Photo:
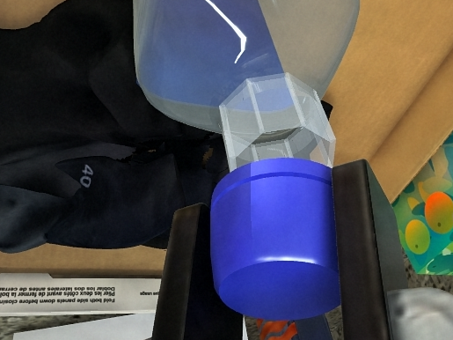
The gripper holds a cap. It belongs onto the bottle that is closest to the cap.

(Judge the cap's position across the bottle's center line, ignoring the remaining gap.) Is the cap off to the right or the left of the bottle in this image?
The left

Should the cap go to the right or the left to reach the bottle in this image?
The right

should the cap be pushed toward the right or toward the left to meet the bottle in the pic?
toward the right

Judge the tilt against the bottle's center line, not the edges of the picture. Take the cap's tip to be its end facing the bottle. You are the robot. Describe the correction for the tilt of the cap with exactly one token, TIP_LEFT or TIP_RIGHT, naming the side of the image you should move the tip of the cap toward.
TIP_LEFT

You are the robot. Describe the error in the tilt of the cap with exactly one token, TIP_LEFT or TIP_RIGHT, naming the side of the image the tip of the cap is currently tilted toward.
TIP_RIGHT

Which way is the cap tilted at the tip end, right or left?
Right

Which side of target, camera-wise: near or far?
Far.
